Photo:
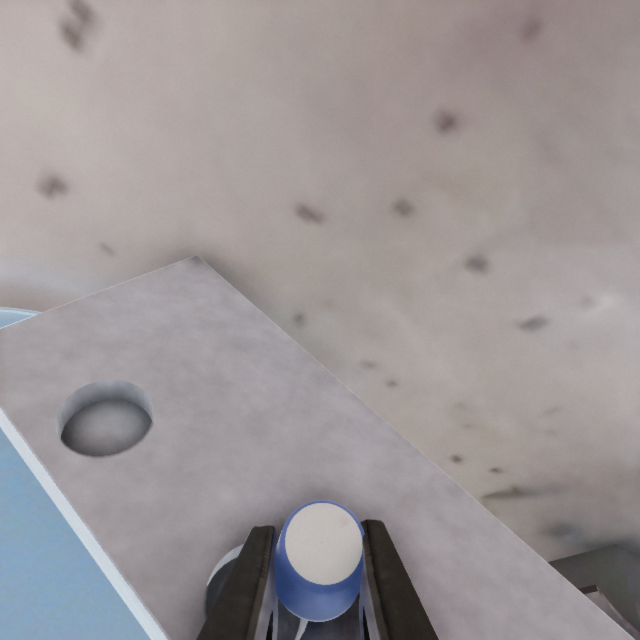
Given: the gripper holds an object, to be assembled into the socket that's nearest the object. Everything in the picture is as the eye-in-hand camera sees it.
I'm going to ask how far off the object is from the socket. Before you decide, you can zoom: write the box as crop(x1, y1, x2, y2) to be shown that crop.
crop(130, 310, 460, 640)
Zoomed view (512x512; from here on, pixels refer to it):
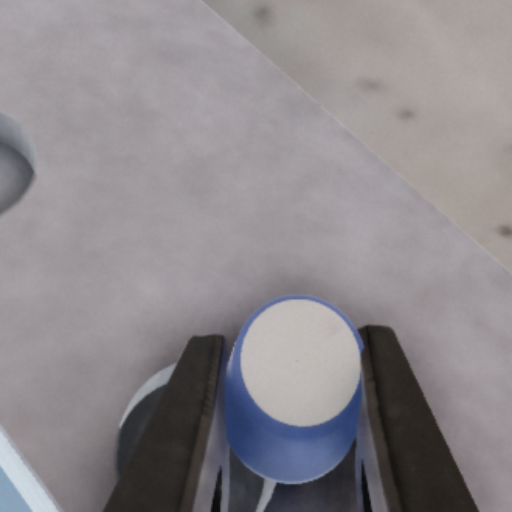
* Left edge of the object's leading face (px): [218, 399]
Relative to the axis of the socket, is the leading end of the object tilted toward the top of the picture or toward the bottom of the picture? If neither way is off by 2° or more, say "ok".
ok
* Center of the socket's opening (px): [200, 446]
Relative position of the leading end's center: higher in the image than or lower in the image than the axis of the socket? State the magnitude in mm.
4 mm higher
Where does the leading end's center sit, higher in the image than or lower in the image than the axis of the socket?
Higher
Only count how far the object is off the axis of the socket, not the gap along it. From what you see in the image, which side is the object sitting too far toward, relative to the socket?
The right
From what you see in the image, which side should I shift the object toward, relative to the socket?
The left
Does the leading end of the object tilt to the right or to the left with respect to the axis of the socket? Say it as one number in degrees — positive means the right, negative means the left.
+10.0
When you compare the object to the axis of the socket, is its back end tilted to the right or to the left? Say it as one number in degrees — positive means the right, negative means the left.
-10.0
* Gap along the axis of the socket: 9 mm
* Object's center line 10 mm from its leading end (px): [296, 374]
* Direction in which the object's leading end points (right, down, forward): [-0.09, 0.72, 0.69]
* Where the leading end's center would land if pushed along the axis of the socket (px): [273, 420]
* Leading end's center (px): [290, 401]
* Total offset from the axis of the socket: 11 mm
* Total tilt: 10.0°
